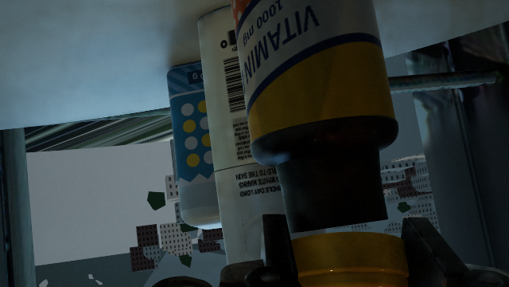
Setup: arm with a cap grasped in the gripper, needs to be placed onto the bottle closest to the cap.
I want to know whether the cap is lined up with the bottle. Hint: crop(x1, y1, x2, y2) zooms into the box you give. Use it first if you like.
crop(240, 67, 460, 287)
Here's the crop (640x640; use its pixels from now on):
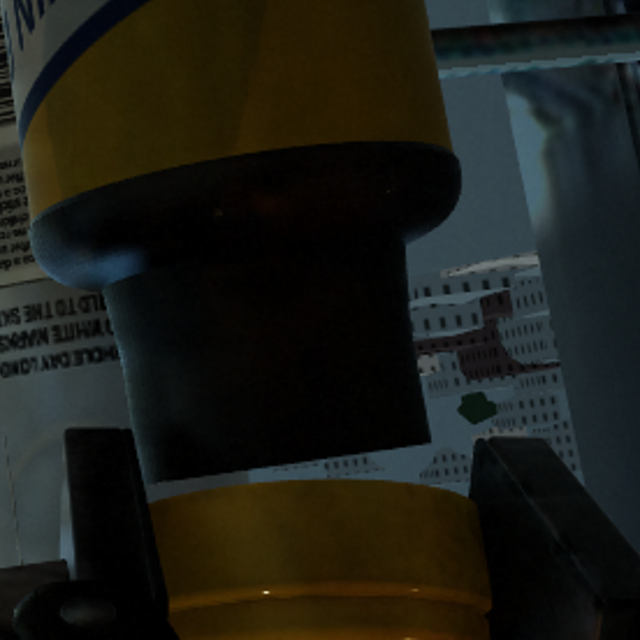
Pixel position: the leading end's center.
(289, 527)
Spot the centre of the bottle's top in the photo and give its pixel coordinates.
(284, 465)
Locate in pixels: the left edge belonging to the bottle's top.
(139, 485)
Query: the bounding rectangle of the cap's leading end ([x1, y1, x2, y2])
[103, 478, 480, 566]
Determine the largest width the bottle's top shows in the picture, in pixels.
296 px
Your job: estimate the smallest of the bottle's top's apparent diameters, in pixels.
4 px
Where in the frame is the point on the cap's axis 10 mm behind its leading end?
(297, 621)
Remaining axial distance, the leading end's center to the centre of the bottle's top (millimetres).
7 mm
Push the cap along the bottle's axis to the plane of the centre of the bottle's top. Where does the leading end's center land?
(279, 466)
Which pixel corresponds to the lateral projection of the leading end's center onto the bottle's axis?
(294, 526)
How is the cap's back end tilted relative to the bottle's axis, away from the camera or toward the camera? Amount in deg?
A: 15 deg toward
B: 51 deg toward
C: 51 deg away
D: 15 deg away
A
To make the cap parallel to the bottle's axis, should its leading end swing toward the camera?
Yes
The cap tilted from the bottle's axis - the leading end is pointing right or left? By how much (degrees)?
Right, 4 deg
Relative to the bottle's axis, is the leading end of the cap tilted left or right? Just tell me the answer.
Right
